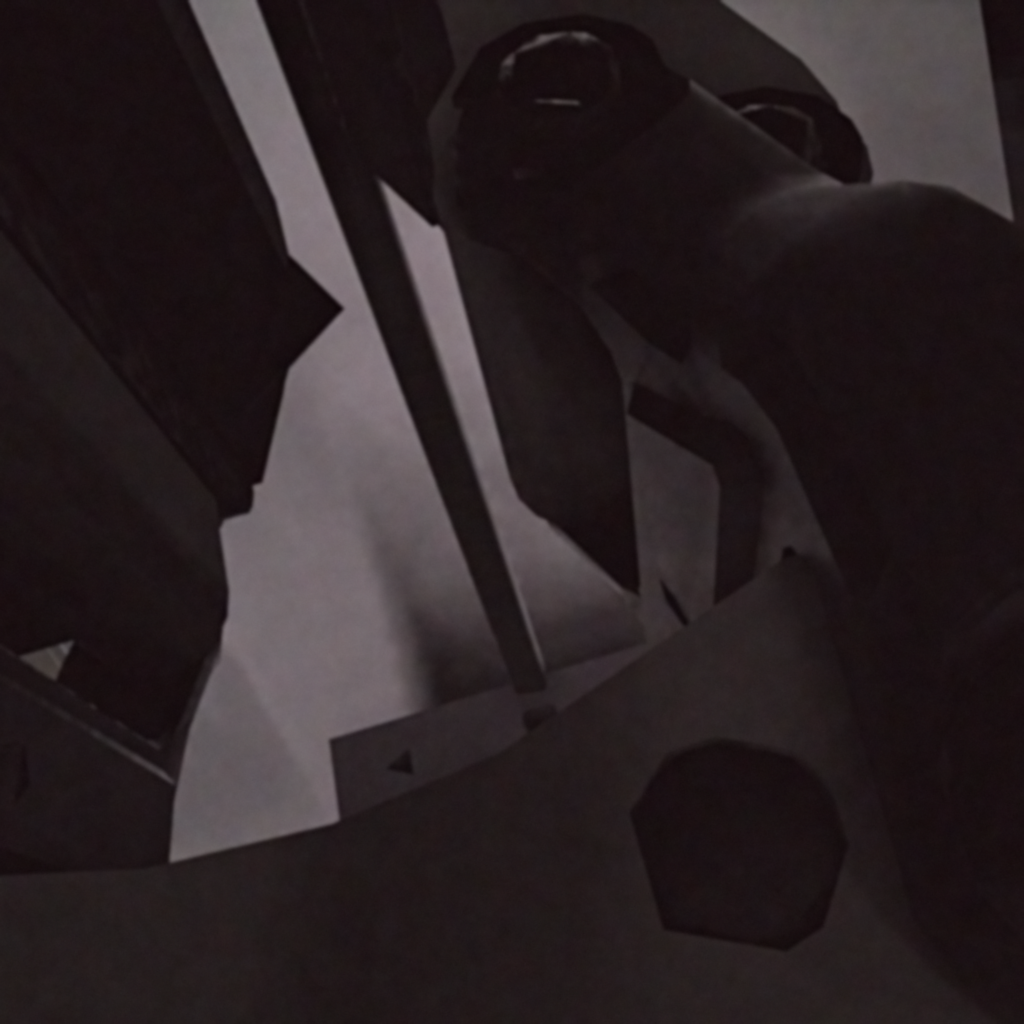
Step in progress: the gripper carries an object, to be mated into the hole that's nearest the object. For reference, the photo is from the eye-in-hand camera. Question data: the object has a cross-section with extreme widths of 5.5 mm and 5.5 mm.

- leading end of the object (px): (530, 682)
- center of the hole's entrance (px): (541, 721)
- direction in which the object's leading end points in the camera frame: [0.19, 0.61, 0.77]
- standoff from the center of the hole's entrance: 13.3 mm
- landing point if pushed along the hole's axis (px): (544, 721)
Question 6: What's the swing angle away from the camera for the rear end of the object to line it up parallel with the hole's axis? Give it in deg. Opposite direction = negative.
1
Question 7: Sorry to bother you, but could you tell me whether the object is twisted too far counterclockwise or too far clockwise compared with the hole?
Clockwise
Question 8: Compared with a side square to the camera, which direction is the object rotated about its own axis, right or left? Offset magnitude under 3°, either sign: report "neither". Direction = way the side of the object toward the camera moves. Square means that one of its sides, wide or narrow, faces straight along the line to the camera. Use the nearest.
left
